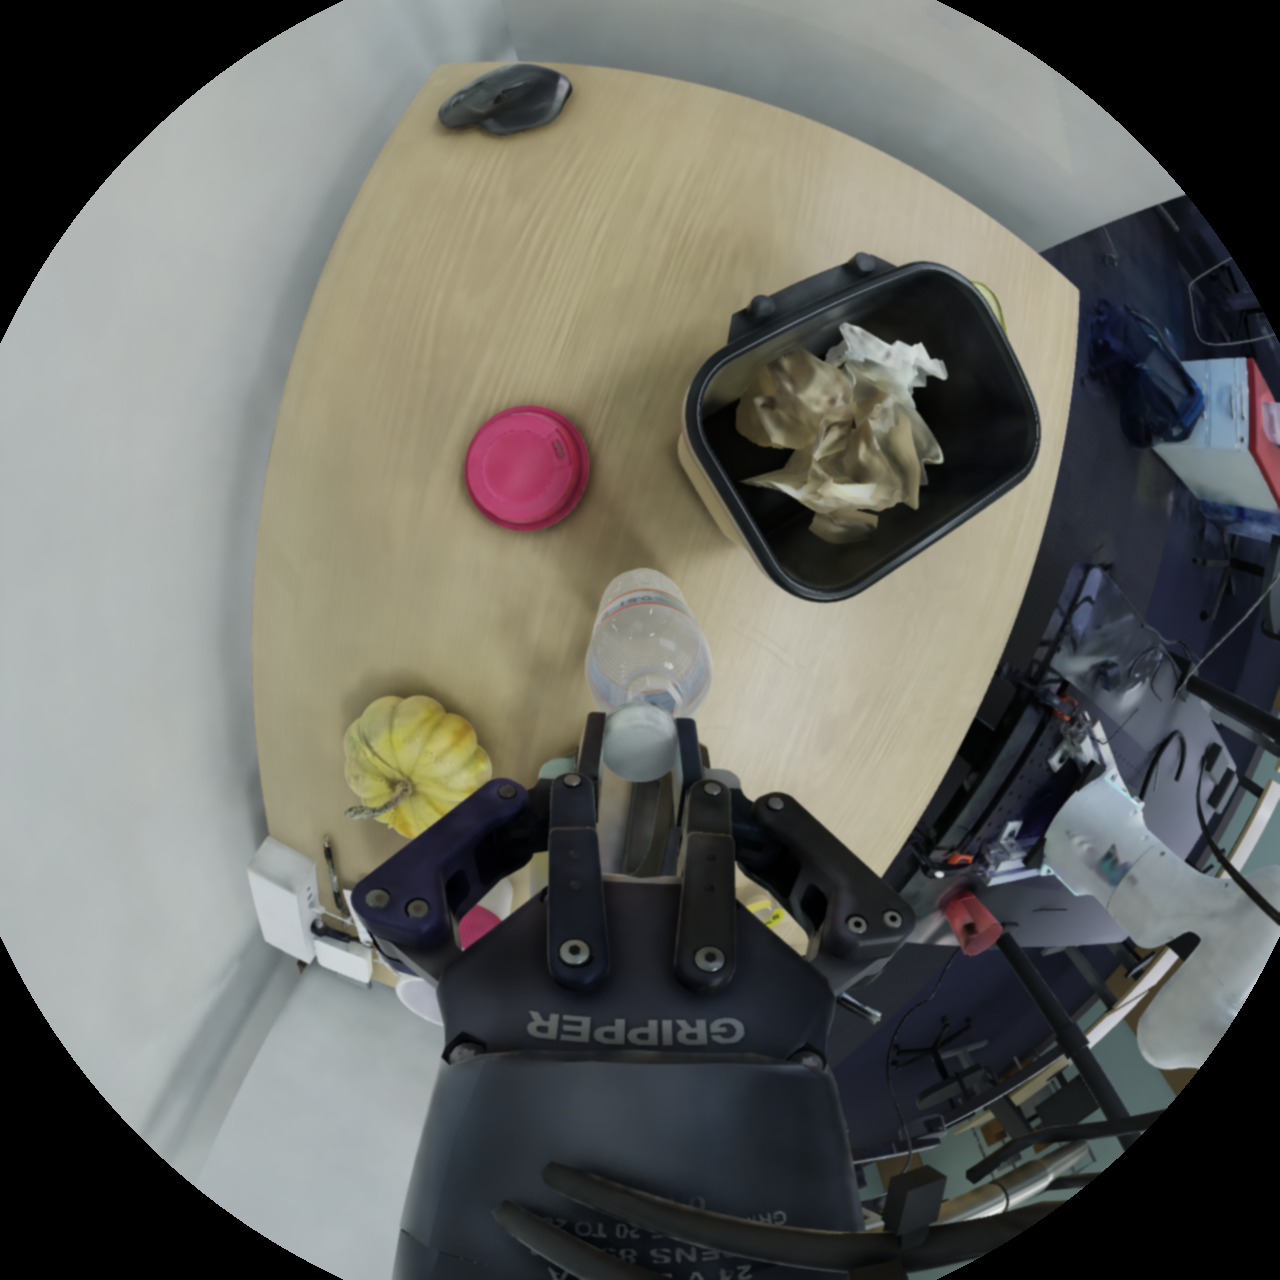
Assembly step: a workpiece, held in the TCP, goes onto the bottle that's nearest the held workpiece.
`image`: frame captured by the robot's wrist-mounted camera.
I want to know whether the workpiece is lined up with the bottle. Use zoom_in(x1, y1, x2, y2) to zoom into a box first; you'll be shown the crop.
zoom_in(550, 650, 700, 800)
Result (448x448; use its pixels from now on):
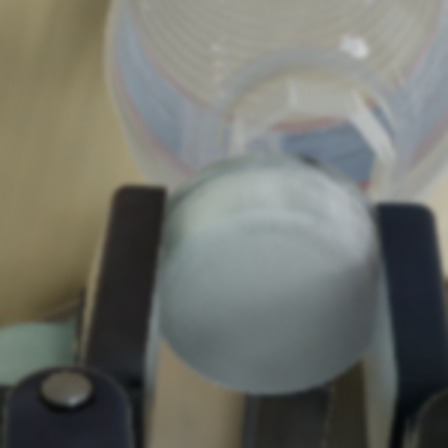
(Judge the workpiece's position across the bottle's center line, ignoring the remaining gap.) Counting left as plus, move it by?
-6 mm
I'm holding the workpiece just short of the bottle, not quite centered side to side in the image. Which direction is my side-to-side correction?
Rightward.
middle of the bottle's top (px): (310, 180)
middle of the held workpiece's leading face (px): (269, 249)
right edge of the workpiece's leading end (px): (385, 242)
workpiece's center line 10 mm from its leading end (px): (269, 297)
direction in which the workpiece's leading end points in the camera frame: [0.00, -0.40, 0.92]
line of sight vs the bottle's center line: 25°
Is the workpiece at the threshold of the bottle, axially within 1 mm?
no
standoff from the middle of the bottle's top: 20 mm
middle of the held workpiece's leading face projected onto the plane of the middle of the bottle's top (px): (266, 182)
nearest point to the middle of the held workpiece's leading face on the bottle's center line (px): (317, 246)
